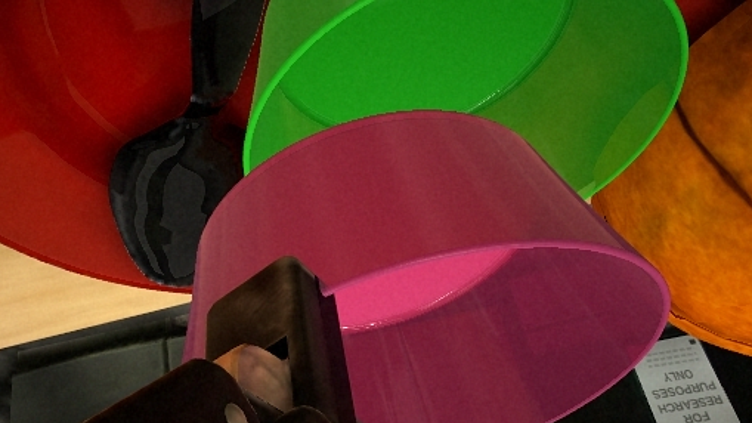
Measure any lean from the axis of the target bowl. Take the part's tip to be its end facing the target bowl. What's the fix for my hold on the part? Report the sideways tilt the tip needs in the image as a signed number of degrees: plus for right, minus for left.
3°

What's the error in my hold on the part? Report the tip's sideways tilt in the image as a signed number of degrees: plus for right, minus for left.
-3°

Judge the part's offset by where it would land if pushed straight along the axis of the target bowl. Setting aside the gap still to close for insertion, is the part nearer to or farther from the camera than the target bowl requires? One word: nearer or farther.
farther

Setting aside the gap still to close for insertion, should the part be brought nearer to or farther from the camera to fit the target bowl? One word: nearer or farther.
nearer

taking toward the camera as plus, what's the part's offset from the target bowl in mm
-6 mm

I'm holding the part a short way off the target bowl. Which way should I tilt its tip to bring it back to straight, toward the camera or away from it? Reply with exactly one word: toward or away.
toward

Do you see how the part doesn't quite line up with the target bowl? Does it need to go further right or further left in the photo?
It needs to go further right.
